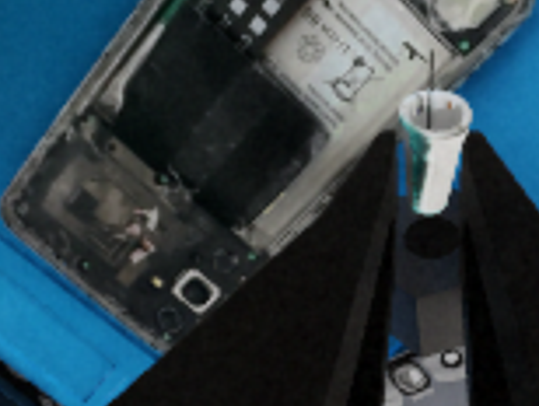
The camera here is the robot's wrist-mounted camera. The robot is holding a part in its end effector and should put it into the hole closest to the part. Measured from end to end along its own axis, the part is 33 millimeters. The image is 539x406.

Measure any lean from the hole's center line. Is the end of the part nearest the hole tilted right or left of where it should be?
left
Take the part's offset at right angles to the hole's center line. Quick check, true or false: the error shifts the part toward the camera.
True
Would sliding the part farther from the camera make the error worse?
No
